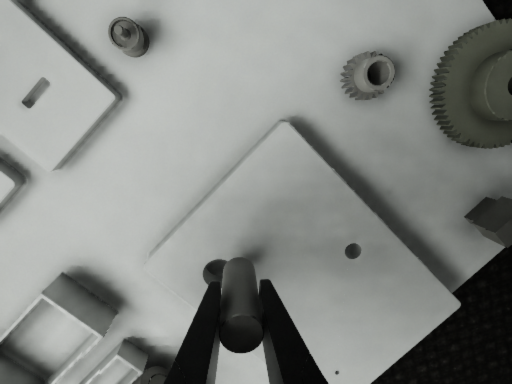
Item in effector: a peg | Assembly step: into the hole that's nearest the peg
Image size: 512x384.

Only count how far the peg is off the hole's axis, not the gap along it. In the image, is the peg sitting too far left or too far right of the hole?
Right
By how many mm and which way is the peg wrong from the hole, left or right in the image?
10 mm right
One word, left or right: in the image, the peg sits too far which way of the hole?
right
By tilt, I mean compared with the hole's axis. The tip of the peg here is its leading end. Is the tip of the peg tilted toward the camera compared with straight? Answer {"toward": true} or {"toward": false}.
{"toward": false}
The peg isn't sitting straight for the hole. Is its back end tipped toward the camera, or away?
Toward
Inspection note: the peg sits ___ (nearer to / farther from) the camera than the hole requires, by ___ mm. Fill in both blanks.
Nearer to, 6 mm
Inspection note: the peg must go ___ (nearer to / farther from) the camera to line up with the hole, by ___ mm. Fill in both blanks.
Farther from, 6 mm
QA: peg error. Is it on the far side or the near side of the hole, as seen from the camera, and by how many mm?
Near side, 6 mm
